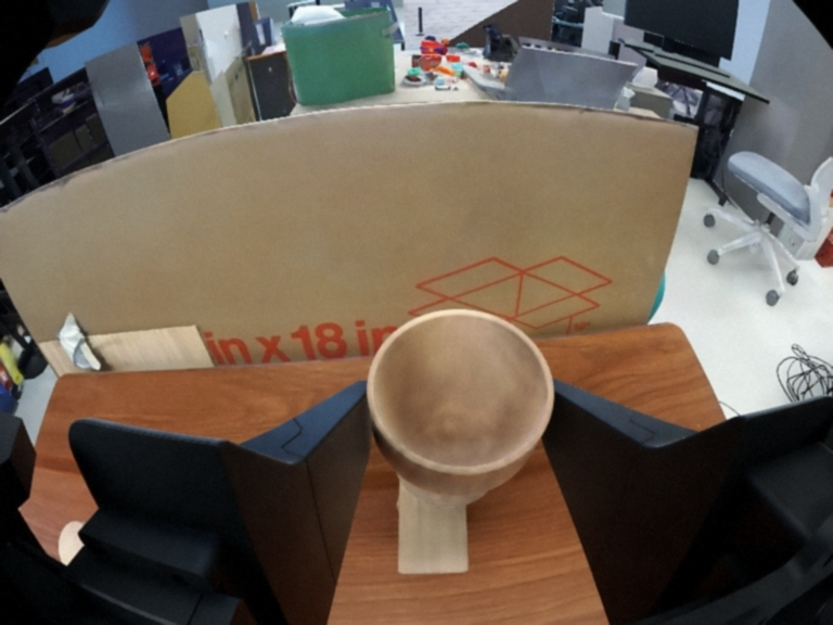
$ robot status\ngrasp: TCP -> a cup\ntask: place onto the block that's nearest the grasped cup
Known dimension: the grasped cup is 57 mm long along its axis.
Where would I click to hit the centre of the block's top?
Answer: (431, 474)
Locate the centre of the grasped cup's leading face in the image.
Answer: (448, 454)
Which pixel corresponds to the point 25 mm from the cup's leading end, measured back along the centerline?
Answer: (453, 430)
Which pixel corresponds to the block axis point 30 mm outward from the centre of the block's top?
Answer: (432, 452)
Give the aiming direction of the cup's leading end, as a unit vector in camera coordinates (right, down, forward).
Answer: [0.02, 0.63, 0.78]
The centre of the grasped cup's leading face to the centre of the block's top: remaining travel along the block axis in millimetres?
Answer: 31.7 mm
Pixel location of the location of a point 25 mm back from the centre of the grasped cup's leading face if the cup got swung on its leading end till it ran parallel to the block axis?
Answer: (452, 429)
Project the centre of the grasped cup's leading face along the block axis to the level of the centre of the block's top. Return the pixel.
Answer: (445, 476)
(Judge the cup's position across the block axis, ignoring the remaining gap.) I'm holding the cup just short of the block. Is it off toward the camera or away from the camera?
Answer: It's off toward the camera.
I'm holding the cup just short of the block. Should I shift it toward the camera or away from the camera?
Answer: I should shift it away from the camera.
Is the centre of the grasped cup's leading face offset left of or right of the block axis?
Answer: right
